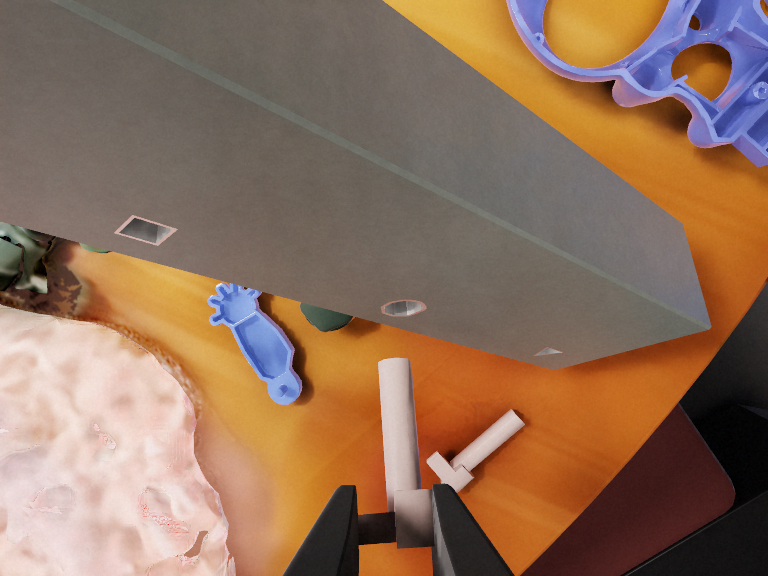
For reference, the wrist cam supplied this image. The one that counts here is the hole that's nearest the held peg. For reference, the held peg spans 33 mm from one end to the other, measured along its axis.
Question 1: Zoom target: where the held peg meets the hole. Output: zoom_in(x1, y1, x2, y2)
zoom_in(170, 216, 530, 576)
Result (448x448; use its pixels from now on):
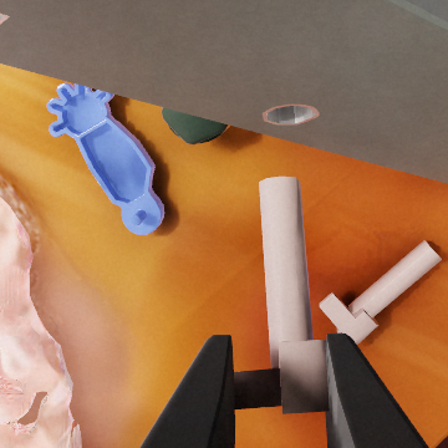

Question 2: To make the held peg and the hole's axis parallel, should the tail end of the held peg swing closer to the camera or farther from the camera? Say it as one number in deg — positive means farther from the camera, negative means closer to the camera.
-0.2

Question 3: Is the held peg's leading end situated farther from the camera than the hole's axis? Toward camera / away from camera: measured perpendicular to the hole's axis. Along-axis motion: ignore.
no

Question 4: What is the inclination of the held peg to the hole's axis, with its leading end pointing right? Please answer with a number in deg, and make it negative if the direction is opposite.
-0.6
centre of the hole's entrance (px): (290, 115)
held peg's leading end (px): (279, 182)
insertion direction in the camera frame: [-0.05, -0.92, 0.39]
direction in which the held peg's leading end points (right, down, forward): [-0.06, -0.92, 0.39]
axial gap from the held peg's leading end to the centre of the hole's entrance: 12 mm
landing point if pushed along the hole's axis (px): (274, 108)
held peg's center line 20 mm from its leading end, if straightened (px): (287, 317)
